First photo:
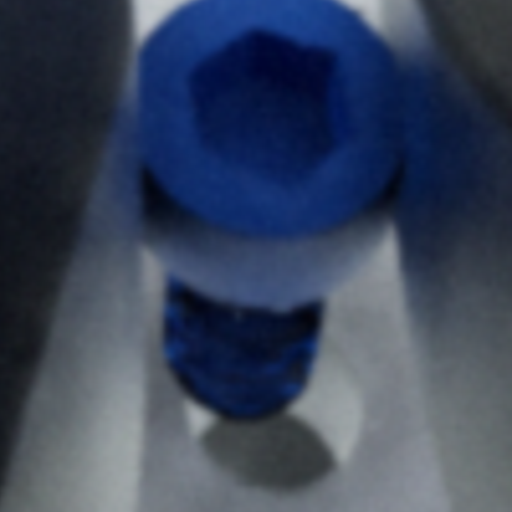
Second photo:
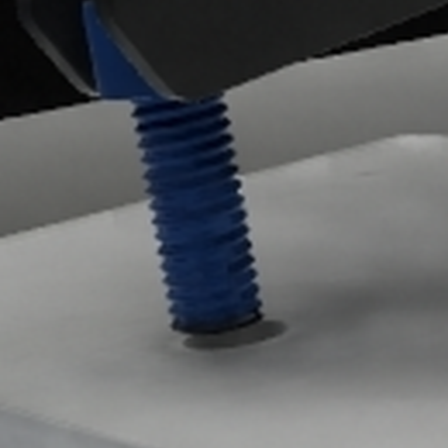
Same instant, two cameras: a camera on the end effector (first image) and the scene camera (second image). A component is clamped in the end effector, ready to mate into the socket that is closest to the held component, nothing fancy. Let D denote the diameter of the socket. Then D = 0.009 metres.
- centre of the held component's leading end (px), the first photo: (239, 347)
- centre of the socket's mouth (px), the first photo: (274, 402)
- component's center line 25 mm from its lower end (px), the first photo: (265, 132)
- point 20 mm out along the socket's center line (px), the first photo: (297, 248)
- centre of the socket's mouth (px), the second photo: (235, 333)
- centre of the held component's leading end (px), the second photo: (218, 323)
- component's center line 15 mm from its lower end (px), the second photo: (186, 147)
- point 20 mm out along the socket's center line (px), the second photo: (197, 101)
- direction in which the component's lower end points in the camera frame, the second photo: [0.16, 0.96, 0.25]
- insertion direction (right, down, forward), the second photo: [0.15, 0.96, 0.25]
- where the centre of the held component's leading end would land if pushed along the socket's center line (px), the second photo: (221, 343)
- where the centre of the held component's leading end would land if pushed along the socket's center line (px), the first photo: (238, 359)
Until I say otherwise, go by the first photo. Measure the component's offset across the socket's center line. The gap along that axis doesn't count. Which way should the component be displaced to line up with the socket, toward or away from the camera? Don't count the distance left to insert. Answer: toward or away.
toward
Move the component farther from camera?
No
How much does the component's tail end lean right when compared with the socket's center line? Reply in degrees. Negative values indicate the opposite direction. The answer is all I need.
+0.2
